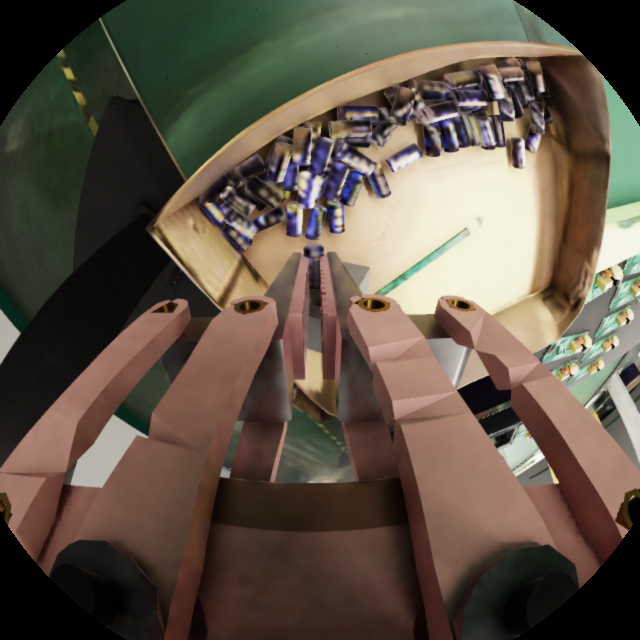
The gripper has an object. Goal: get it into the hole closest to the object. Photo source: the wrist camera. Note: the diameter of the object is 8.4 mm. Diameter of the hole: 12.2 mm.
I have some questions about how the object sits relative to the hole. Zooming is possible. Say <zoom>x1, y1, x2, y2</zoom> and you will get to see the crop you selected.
<zoom>260, 230, 360, 330</zoom>
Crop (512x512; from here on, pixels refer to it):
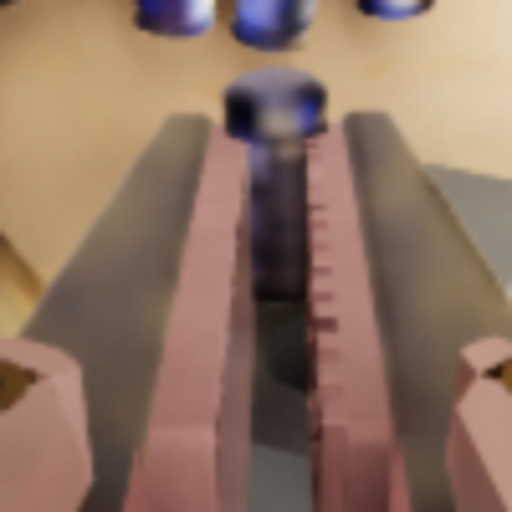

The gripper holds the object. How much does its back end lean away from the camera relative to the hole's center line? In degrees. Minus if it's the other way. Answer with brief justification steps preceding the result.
Leading end at [281, 287]
10 mm back along its center line: [277, 177]
If it were straight, that would be at [274, 185]
The difference has a component of 9.6 px away from the camera
At about 6.28 px/mm, that's 9.6 / 6.28 = 1.5 mm
Its back end leans asin(1.5 / 10) = 9° that way, so its leading end points towards the camera
So: +9

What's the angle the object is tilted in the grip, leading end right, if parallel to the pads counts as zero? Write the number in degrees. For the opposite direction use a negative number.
+1

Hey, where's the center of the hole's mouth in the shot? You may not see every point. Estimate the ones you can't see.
[331, 351]

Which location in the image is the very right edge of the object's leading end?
[331, 285]

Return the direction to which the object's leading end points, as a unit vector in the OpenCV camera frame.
[0.02, 0.83, 0.56]

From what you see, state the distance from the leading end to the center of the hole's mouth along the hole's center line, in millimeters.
7.1 mm

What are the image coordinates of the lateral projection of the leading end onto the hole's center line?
[328, 284]

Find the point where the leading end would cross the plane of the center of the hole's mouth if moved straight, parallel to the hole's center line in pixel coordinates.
[286, 353]
